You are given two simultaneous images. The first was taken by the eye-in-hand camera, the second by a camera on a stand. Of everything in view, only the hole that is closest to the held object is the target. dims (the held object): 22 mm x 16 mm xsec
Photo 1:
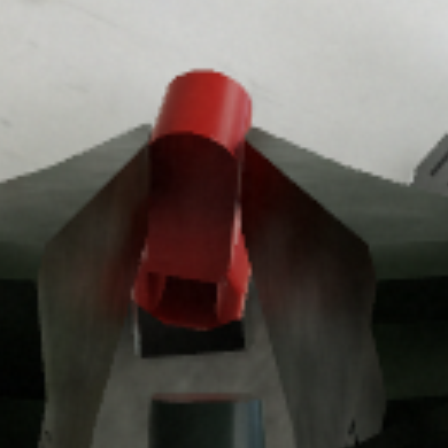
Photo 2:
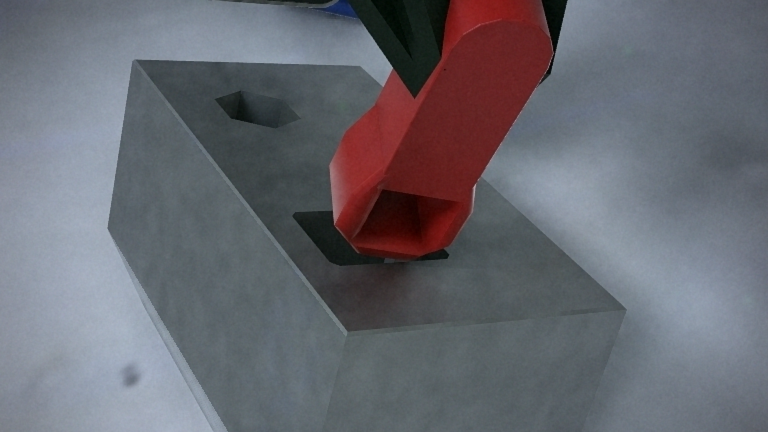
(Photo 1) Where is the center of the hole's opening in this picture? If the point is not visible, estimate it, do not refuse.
(192, 312)
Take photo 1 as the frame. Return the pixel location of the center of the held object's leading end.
(192, 300)
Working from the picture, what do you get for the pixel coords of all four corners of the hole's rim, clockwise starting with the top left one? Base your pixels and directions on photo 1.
(130, 274), (246, 265), (255, 349), (135, 358)
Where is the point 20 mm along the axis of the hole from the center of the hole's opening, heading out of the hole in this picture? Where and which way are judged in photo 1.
(192, 292)
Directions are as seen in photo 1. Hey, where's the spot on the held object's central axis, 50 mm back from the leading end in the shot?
(199, 137)
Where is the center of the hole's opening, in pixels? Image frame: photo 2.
(370, 235)
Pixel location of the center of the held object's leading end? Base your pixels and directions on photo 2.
(378, 226)
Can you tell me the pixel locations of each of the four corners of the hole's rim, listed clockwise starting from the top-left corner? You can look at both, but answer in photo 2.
(288, 212), (404, 207), (453, 258), (333, 266)
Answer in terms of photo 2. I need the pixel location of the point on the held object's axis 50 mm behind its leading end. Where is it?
(489, 27)
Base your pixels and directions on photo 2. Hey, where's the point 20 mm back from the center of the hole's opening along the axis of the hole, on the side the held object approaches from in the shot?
(396, 137)
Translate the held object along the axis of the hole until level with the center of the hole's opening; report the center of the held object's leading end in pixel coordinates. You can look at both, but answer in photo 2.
(374, 241)
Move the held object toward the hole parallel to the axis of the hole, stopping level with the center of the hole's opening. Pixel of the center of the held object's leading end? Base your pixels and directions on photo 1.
(192, 303)
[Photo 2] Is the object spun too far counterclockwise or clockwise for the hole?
Clockwise
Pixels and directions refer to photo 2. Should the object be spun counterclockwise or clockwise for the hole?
Counterclockwise
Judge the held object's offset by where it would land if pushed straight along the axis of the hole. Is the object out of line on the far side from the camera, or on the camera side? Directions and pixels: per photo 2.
On the camera side, 2 mm.
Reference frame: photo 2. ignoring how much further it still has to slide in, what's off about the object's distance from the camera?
it's too close
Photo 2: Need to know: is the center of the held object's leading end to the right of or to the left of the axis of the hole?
Right
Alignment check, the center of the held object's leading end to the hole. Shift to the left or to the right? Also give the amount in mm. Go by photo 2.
Left, 1 mm
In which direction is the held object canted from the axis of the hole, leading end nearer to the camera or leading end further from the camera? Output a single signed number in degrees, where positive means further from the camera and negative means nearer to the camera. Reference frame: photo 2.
20
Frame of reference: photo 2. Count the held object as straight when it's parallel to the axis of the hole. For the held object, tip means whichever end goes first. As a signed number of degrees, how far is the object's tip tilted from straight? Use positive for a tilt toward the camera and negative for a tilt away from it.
-20°
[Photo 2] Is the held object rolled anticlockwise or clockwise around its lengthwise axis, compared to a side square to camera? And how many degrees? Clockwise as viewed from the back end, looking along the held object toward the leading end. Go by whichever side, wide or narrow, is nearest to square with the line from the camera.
Anticlockwise, 27°
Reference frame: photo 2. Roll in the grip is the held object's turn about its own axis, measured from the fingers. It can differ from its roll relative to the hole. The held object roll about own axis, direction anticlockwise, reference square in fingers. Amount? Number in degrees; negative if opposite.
-11
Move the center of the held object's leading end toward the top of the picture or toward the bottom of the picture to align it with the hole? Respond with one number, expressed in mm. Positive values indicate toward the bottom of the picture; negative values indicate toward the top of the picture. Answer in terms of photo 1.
2
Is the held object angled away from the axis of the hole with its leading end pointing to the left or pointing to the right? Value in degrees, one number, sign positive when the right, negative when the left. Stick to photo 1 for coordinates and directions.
-2
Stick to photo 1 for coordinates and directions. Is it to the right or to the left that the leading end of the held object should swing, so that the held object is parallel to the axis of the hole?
Right
